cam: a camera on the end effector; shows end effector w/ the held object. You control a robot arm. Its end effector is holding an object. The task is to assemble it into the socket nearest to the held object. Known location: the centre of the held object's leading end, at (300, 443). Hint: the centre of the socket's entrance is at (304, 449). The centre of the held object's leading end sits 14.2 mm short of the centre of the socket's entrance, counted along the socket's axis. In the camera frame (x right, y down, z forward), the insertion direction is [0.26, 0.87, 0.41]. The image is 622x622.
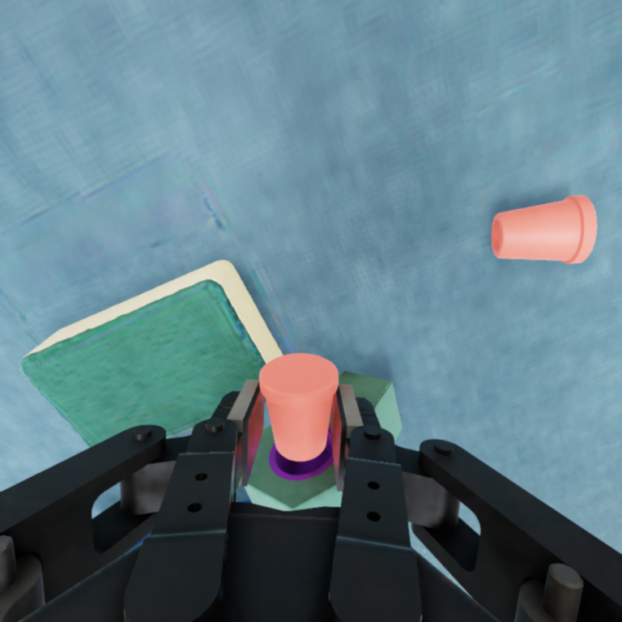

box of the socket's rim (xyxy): [274, 426, 334, 474]
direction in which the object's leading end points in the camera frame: [0.01, 0.92, 0.40]
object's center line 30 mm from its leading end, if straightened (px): (278, 384)
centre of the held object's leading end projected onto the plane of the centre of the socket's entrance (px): (310, 468)
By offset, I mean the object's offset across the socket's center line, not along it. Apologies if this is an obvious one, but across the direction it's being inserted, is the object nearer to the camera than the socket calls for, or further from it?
nearer
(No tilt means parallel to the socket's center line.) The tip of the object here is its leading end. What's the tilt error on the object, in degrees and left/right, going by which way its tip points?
14° left
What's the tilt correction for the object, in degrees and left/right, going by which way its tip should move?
14° right
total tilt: 15°
